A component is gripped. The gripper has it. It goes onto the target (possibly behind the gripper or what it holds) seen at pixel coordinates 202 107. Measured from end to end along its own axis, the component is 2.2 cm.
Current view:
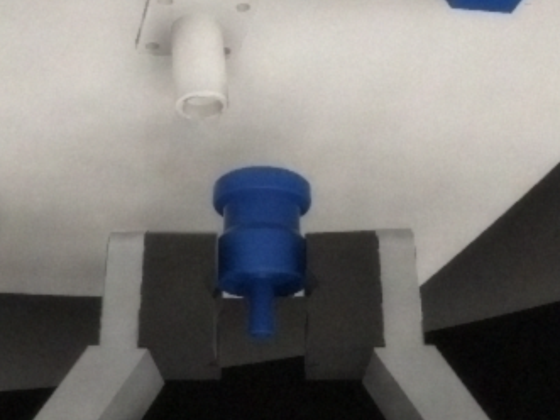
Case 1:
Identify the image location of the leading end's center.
(261, 186)
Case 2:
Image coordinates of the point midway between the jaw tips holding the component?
(262, 238)
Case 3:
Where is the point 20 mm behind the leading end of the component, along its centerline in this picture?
(261, 318)
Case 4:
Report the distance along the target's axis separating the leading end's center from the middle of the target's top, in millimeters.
14.1 mm
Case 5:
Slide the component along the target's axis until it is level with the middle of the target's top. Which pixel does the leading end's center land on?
(252, 103)
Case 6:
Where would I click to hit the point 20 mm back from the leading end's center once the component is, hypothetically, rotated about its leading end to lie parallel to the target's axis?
(277, 317)
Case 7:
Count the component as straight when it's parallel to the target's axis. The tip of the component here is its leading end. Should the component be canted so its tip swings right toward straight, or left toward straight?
Left
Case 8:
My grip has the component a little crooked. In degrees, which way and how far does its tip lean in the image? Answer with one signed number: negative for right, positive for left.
-6°
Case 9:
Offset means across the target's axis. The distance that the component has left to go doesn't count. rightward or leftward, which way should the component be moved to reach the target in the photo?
leftward
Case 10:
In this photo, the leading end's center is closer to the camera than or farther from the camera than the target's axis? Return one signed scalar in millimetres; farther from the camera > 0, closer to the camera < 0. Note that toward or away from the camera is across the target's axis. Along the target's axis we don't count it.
0.2
